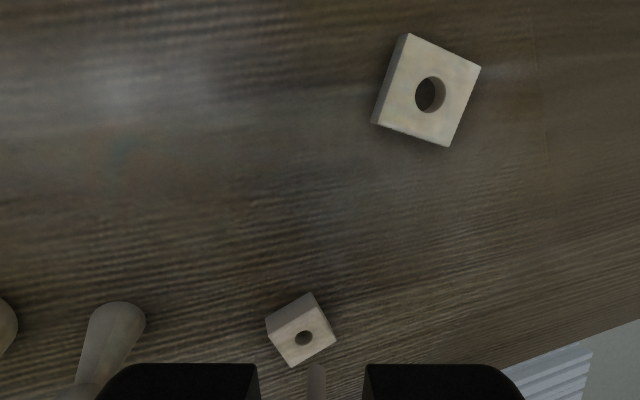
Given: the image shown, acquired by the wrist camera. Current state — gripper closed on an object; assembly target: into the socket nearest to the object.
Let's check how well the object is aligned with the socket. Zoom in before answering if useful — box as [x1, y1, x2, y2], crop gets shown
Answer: [260, 300, 360, 400]
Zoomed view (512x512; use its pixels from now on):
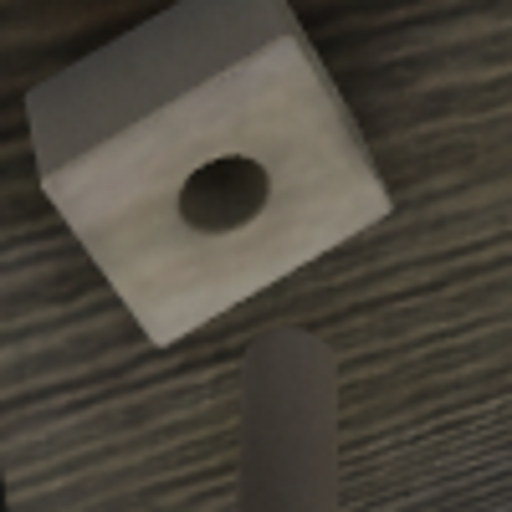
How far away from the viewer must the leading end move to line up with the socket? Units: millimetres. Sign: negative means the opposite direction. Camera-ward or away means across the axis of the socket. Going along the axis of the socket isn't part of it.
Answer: 0
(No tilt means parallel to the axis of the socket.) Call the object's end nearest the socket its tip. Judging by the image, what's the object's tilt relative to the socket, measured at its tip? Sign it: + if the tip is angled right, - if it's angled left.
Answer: 16°
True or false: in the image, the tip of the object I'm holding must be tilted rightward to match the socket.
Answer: False
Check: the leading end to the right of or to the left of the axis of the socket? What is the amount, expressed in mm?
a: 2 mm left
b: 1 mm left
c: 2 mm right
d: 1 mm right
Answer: d
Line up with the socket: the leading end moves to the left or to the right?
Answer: Left
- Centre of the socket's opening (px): [225, 197]
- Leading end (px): [289, 359]
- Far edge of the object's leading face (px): [300, 393]
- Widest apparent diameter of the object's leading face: 93 px
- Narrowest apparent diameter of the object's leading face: 71 px
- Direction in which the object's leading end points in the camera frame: [0.01, -0.33, 0.94]
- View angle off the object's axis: 47°
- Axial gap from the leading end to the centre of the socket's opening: 23 mm
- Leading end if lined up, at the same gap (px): [280, 363]
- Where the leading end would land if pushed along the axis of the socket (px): [232, 193]
